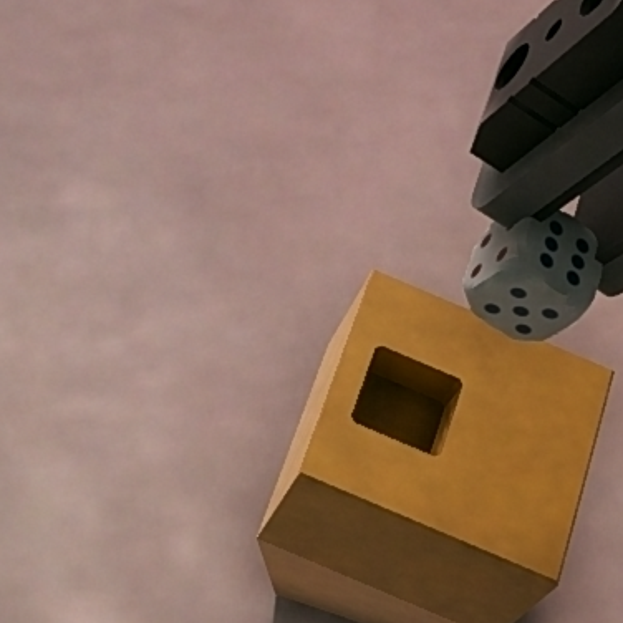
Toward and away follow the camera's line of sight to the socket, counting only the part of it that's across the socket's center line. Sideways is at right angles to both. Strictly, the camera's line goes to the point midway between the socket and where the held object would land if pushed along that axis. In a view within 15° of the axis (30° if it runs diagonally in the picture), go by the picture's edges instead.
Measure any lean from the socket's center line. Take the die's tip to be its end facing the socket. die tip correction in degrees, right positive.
15

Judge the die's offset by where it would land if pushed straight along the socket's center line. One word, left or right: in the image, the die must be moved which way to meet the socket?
left

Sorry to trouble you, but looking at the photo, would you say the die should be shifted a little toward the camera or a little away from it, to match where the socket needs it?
toward
